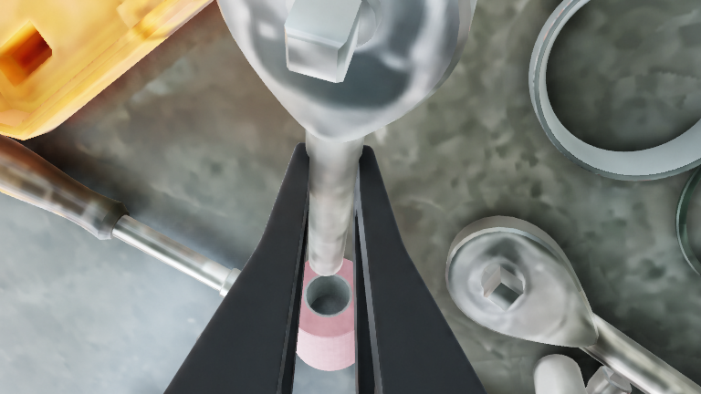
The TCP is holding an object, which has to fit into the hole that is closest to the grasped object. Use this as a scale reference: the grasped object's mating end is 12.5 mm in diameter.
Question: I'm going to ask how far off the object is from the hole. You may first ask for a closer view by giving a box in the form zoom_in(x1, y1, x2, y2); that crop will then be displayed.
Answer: zoom_in(240, 160, 410, 330)
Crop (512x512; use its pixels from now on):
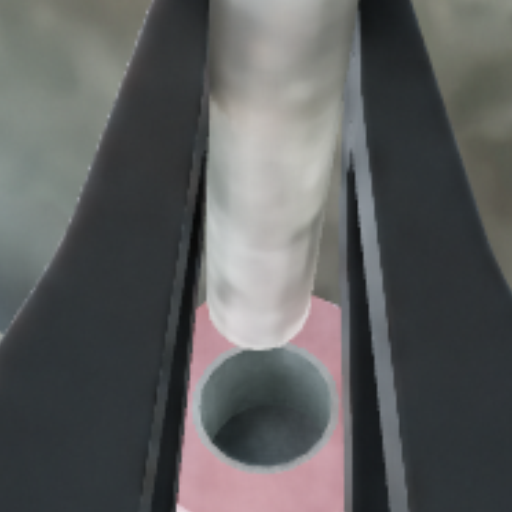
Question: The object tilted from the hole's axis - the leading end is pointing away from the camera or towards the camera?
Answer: Away
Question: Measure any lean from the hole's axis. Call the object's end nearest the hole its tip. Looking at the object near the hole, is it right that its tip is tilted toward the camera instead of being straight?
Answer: No
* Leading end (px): (258, 304)
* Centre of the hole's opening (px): (265, 405)
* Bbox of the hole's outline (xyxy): [200, 347, 330, 466]
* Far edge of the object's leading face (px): (255, 256)
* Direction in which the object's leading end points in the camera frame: [-0.07, 0.43, 0.90]
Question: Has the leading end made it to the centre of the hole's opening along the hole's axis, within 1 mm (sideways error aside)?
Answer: No
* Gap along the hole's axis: 29.0 mm
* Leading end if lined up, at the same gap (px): (258, 302)
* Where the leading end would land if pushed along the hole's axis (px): (265, 407)
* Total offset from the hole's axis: 0.3 mm
